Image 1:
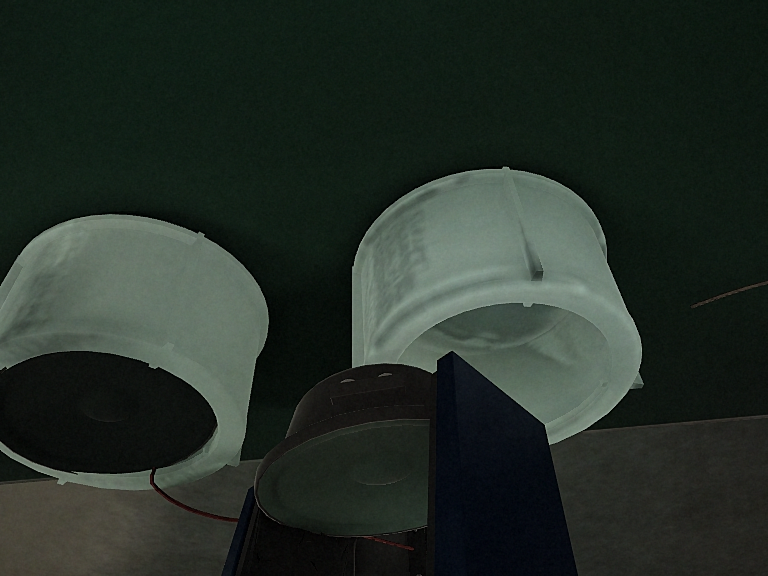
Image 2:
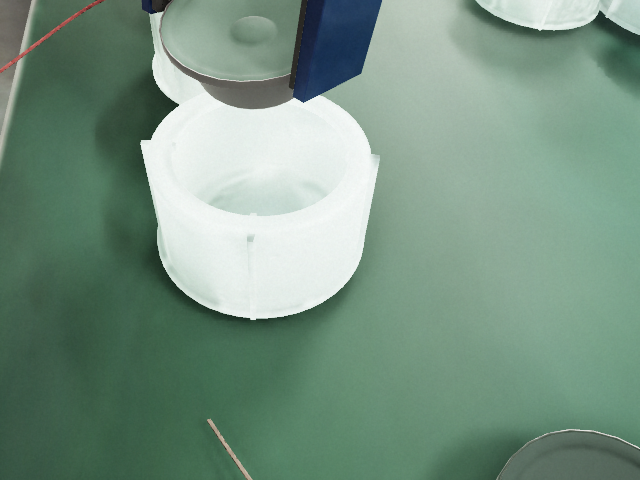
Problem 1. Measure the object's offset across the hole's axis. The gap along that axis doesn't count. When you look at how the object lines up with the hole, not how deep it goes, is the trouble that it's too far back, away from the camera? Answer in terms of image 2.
Yes

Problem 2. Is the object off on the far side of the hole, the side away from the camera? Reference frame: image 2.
Yes

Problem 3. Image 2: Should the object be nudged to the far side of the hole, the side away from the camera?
No

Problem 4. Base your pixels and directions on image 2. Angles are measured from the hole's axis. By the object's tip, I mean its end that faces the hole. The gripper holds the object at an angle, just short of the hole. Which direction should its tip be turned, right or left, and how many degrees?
Left, 4 degrees

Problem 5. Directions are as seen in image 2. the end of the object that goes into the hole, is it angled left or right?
right

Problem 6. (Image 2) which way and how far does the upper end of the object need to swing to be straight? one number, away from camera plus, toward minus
+5°

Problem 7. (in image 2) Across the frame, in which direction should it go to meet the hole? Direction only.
right

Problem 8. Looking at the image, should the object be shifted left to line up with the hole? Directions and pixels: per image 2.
No
